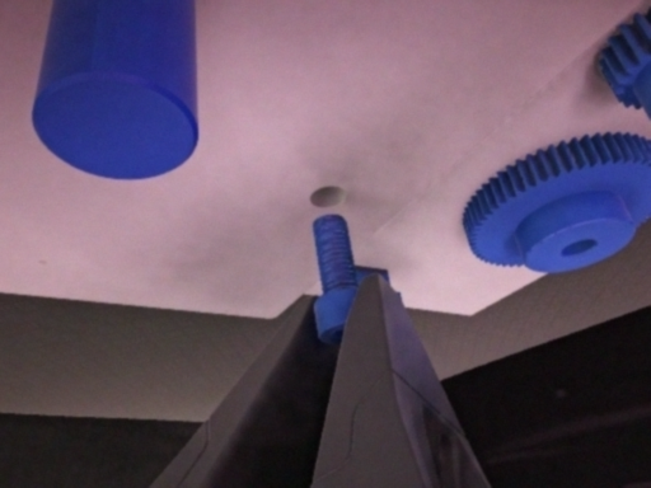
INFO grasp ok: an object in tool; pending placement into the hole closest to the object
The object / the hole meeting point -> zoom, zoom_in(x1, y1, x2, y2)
zoom_in(230, 150, 440, 360)
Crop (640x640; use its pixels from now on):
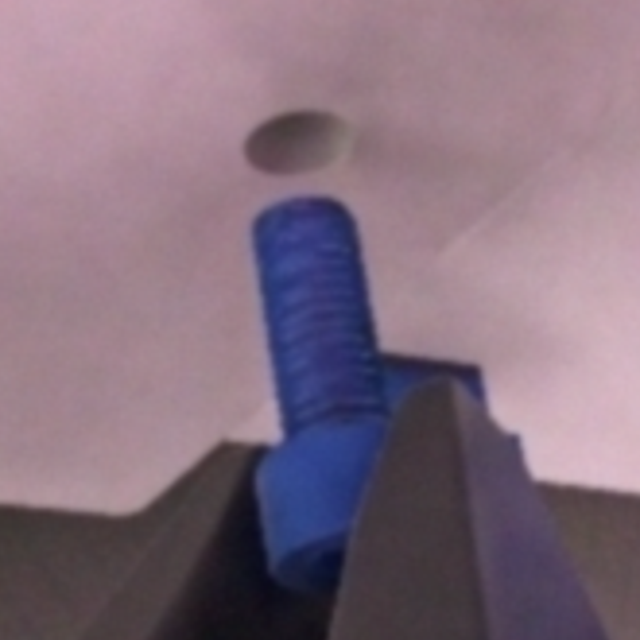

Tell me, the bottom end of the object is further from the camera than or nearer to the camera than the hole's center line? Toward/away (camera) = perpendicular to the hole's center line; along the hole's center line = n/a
nearer

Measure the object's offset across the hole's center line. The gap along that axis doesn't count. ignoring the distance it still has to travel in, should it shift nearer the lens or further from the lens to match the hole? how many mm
further from the lens, 2.4 mm

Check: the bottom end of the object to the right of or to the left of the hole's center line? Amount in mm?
left, 0.8 mm

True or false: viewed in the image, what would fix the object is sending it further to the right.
True

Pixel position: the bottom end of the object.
(303,224)

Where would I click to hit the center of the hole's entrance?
(299,145)

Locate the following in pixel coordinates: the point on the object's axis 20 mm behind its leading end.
(344,454)

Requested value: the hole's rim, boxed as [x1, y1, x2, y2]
[246, 112, 353, 176]

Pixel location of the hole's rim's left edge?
(245,154)

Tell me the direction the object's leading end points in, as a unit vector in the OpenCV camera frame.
[-0.15, -0.85, 0.50]

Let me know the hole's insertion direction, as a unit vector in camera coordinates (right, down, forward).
[-0.14, -0.86, 0.49]

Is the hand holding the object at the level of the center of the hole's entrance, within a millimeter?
no

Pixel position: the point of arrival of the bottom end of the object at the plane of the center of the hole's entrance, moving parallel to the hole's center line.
(287,130)

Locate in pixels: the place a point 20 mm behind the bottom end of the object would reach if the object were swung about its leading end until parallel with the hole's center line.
(342,456)

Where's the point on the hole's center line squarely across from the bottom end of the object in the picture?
(315,238)
